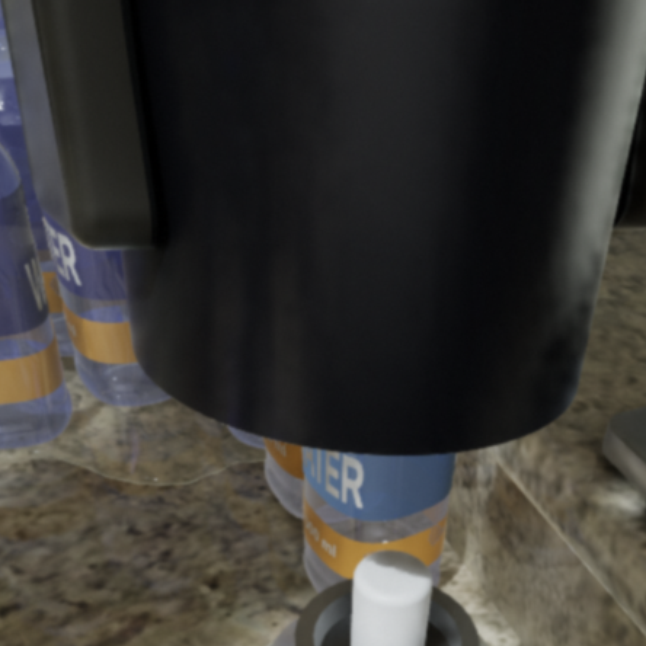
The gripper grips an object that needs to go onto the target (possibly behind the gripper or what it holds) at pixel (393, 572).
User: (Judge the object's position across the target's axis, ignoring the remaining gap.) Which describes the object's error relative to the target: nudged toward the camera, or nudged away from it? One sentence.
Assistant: It's nudged toward the camera.
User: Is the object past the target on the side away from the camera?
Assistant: No
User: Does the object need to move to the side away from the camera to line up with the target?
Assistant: Yes
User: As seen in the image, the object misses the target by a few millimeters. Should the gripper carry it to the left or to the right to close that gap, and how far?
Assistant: To the right, 6 mm
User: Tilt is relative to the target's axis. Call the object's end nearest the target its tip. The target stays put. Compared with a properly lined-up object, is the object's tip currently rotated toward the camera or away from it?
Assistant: The tip is rotated 7° toward the camera.
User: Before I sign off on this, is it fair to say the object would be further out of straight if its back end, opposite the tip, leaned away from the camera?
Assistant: Yes
